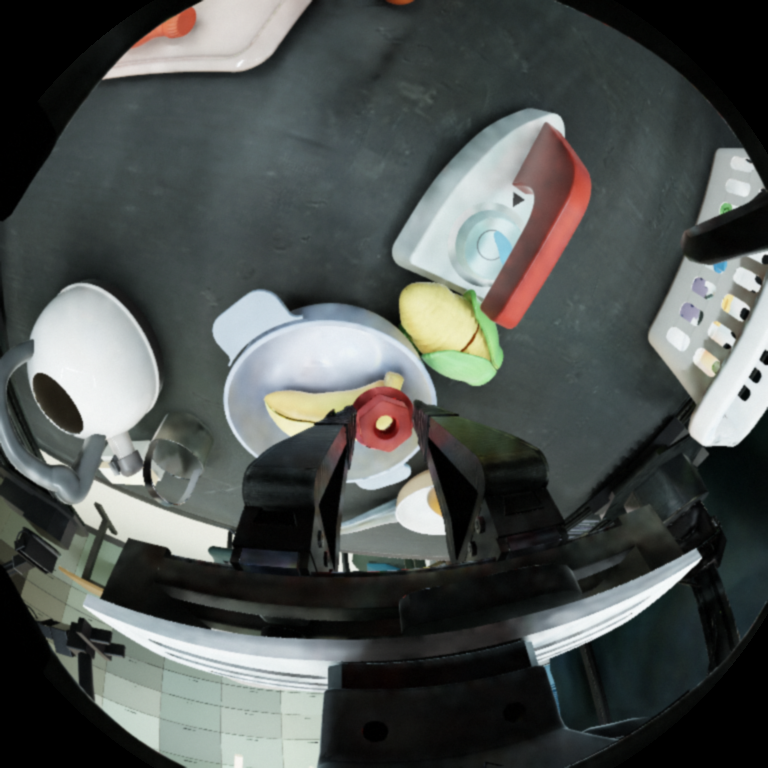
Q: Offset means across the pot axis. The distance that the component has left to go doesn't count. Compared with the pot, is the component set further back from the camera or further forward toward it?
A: Further forward

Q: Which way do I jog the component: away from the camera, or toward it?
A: away

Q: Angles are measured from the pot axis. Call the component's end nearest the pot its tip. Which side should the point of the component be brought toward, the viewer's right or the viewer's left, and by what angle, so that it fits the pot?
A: The viewer's right, 4°

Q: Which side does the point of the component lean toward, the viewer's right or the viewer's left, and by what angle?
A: The viewer's left, 4°

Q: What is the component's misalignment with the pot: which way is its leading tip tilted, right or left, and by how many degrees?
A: Left, 4 degrees

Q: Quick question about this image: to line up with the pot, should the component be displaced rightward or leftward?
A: It should be displaced leftward.

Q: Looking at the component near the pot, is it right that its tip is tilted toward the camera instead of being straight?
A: No

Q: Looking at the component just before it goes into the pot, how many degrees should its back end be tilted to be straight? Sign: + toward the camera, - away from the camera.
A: -23°
